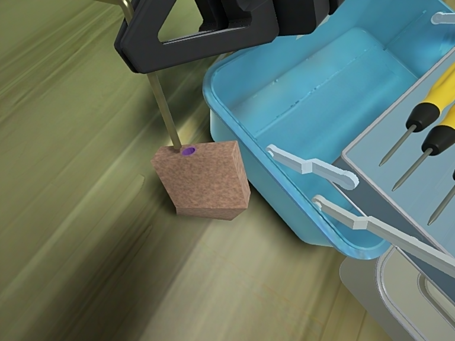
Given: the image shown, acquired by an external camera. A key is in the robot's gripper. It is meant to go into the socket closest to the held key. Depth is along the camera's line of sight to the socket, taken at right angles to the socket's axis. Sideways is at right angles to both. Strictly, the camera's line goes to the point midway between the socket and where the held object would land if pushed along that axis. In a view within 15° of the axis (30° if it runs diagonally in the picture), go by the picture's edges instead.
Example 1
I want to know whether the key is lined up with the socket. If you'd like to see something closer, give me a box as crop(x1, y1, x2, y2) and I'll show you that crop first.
crop(130, 100, 230, 200)
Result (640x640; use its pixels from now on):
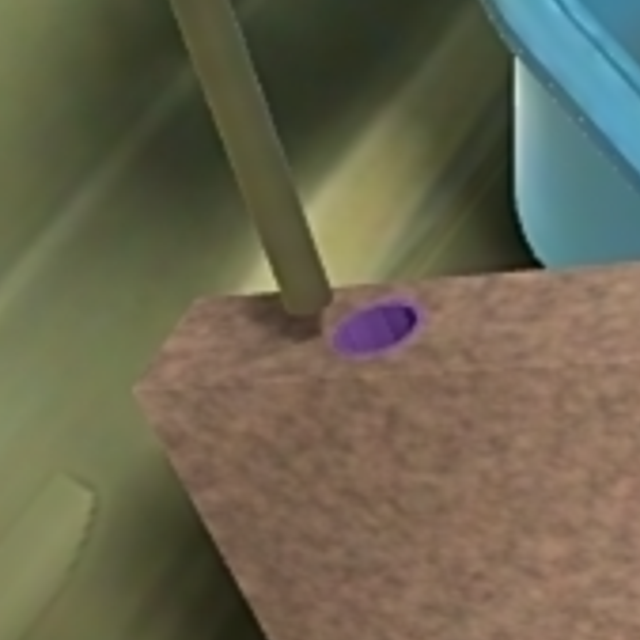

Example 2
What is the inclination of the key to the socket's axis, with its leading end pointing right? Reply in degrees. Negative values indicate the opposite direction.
-2.9

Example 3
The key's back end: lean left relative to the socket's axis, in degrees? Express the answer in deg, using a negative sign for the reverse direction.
-2.9

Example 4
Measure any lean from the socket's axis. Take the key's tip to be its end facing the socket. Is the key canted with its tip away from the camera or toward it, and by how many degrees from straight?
Tip toward the camera, 2.3°

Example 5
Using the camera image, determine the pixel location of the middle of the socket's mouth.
[378, 327]

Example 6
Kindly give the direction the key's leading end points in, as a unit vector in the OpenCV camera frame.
[0.20, 0.79, 0.57]

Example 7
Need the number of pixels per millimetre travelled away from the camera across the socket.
5.7

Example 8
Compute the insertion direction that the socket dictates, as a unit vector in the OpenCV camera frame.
[0.24, 0.75, 0.61]

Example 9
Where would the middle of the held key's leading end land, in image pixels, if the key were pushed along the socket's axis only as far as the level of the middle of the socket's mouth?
[326, 339]

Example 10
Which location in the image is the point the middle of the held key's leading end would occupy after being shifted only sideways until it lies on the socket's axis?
[363, 291]
